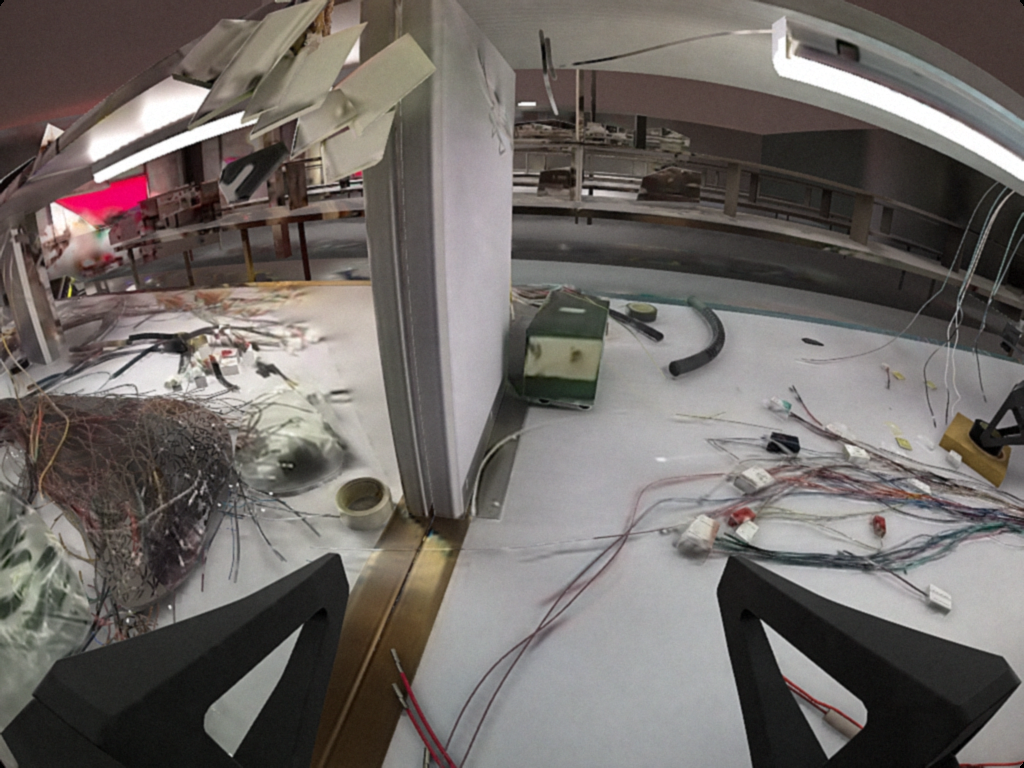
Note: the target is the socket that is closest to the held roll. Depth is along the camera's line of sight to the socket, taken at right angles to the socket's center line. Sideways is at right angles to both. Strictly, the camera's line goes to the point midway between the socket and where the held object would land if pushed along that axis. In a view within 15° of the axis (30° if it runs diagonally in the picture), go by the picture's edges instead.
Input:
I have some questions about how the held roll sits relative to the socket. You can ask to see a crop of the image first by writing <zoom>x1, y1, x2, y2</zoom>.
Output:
<zoom>924, 390, 1024, 490</zoom>
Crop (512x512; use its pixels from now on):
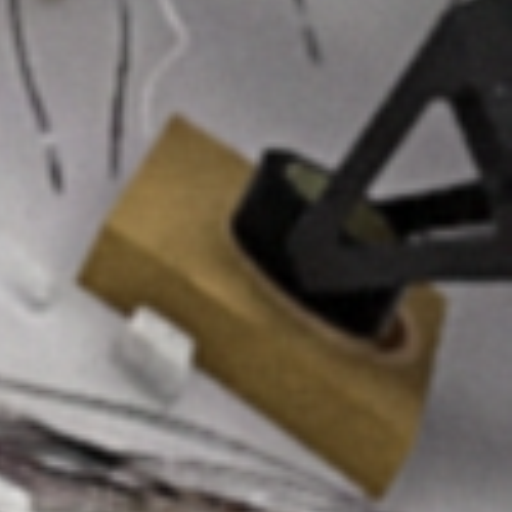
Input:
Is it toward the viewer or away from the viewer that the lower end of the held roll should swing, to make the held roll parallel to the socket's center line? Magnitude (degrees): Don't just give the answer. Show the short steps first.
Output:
If it were straight, the held roll would be seen about 71° from end-on
It's seen about 76° from end-on
Its tail end leans 76 - 71 = 5° away from the viewer, so its lower end points toward the viewer
Answer: away, 5 degrees
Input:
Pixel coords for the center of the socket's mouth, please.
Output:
(325, 282)
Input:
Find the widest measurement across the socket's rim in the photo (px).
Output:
199 px
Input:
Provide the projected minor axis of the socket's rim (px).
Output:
73 px
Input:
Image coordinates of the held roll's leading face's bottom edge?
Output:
(384, 336)
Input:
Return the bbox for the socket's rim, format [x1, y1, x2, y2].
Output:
[242, 217, 406, 351]
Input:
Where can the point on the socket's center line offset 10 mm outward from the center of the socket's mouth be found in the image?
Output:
(341, 250)
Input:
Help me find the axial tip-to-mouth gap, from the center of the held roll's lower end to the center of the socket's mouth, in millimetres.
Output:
2.3 mm
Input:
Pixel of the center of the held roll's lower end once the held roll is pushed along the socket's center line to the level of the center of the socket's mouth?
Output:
(303, 284)
